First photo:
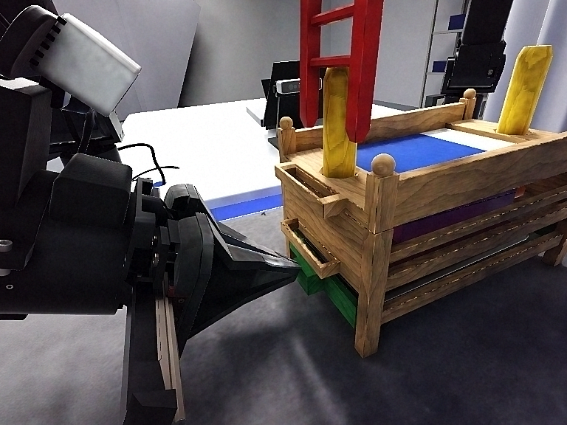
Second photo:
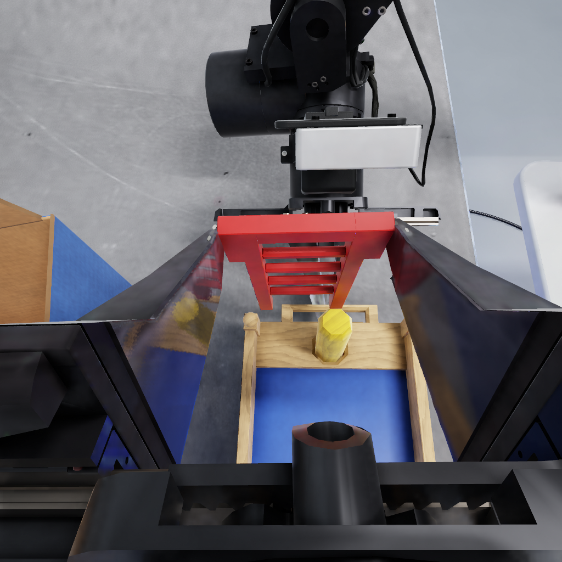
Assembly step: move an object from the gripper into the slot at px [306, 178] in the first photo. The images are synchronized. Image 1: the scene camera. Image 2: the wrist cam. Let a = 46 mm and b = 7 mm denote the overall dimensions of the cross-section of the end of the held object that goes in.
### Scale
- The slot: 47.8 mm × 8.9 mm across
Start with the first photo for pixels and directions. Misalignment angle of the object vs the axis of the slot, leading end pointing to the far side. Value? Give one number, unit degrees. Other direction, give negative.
-3
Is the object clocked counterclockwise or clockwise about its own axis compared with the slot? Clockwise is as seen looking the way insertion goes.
Counterclockwise
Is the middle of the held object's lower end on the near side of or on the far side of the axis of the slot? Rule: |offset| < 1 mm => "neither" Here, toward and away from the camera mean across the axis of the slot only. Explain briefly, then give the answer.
The first photo: leading end at [329, 133], slot at [306, 178]
The second photo: leading end at [300, 305], slot at [329, 314]
Let g be the gap along the axis, d the offset away from the first photo's camera, and s the offset to the right in the first photo
s ≈ 11.7 mm
In the first photo it looks 19.8 mm out along the axis: 0.93 g + 0.38 d - 0.01 s = 19.8
In the second photo it looks -17.0 mm across the axis (right is positive): 0.96 d - 0.29 s = -17.0
Solving: g = 27.2 mm, d = -14.2 mm
=> Near side
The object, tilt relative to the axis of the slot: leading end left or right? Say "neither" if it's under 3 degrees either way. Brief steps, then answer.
Leading end at [329, 133]
30 mm back along its center line: [333, 59]
If it were straight, that would be at [330, 59]
The difference has a component of 3.3 px right
At about 2.49 px/mm, that's 3.3 / 2.49 = 1.3 mm
Its rear end leans asin(1.3 / 30) = 2° that way, so its leading end points left
=> neither
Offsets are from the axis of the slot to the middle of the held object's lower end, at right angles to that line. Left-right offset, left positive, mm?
-11.7 mm
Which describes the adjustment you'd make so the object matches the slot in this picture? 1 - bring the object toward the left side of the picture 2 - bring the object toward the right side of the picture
1
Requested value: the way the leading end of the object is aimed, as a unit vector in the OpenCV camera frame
[0.02, 0.90, 0.44]
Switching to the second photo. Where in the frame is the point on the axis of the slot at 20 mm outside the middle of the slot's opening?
[331, 304]
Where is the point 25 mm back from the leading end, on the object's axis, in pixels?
[301, 292]
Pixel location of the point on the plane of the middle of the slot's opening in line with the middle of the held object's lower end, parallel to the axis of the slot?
[301, 319]
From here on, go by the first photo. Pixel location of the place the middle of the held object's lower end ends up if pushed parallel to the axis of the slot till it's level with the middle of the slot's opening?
[329, 188]
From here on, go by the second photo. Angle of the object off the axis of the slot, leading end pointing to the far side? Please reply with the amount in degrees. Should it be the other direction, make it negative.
+4
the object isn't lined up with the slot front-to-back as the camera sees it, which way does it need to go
back, away from the camera
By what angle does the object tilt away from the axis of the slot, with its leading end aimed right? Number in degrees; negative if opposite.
-2
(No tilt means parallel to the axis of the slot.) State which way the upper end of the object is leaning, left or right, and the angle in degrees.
Right, 2 degrees
